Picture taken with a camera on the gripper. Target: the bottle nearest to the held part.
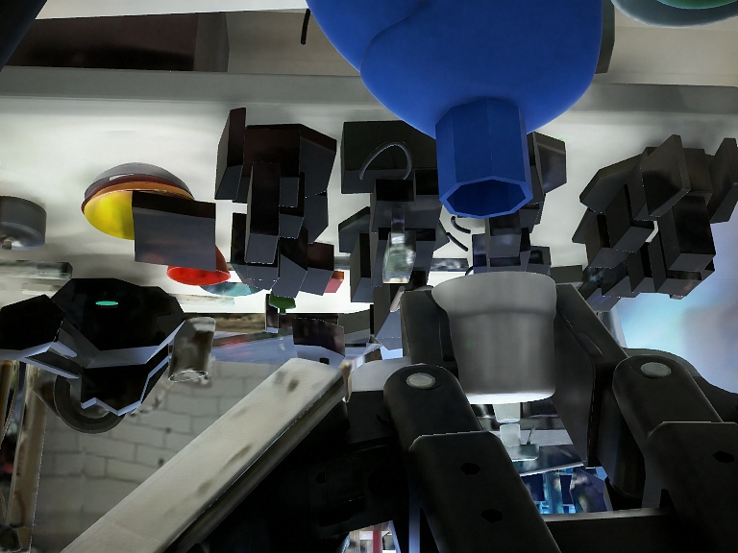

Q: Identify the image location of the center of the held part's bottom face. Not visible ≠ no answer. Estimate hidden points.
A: [492, 287]
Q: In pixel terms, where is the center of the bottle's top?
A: [486, 198]
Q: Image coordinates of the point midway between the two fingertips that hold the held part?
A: [487, 326]
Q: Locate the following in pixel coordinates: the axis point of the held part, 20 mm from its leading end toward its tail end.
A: [500, 383]
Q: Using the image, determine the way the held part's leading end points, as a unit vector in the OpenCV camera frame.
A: [-0.04, -0.96, 0.26]
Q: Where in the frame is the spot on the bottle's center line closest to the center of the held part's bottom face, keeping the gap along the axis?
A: [493, 287]
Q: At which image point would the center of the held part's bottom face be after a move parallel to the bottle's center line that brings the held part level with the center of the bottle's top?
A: [485, 198]
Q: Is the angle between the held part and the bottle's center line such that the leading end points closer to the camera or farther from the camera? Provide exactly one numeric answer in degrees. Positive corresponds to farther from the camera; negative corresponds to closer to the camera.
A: -7
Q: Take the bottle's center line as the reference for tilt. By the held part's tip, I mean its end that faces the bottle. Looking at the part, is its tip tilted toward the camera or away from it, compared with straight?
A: toward
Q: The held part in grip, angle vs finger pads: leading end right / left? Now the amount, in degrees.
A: Right, 1°
